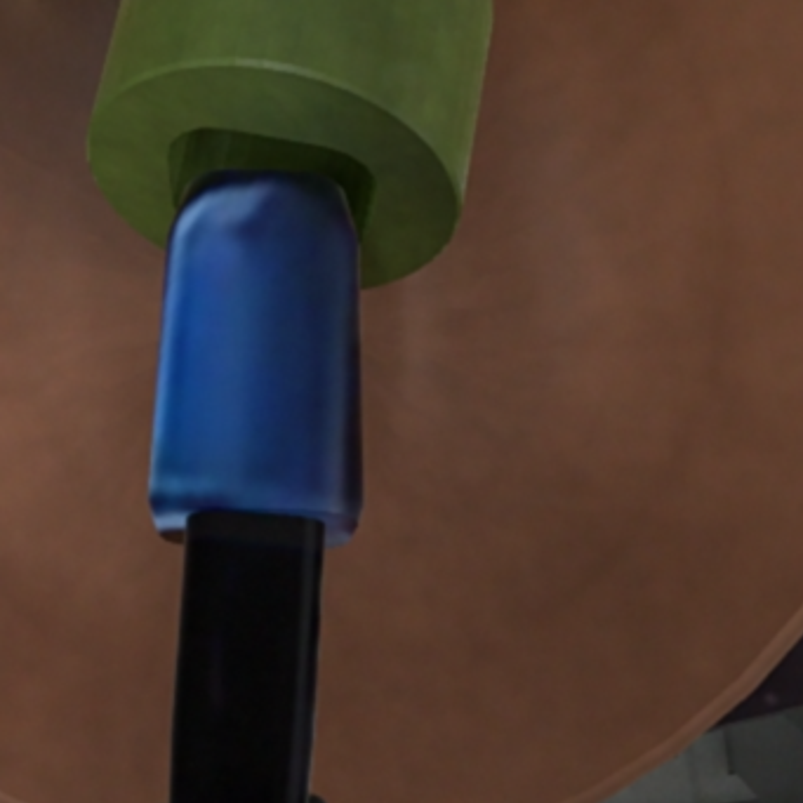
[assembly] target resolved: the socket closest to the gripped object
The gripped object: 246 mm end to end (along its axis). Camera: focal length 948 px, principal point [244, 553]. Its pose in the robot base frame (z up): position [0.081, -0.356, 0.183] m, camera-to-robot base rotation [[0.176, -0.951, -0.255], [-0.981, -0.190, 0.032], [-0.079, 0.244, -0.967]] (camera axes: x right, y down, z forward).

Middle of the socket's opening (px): [270, 199]
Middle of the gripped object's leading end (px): [263, 202]
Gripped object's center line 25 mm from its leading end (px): [258, 386]
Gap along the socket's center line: 4.7 mm
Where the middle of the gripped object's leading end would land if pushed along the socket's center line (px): [270, 170]
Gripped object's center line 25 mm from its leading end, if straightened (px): [225, 381]
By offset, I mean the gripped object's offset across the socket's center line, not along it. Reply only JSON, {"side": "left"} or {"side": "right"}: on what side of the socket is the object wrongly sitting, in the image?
{"side": "left"}
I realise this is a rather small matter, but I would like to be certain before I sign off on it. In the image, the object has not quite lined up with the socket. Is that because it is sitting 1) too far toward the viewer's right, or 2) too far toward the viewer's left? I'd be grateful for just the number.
2
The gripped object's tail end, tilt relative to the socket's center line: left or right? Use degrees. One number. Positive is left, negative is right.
-10
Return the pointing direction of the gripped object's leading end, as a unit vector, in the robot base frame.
[0.89, 0.17, -0.43]
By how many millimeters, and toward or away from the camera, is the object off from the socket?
6.6 mm toward the camera.
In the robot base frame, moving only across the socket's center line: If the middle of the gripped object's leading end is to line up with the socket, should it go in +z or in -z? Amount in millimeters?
5.9 mm -z
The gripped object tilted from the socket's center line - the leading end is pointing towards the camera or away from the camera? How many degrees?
0°
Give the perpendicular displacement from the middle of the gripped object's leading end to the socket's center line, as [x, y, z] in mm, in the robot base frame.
[-2.9, -0.3, -5.9]
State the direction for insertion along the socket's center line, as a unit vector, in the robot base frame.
[0.90, 0.00, -0.45]
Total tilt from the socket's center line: 10°
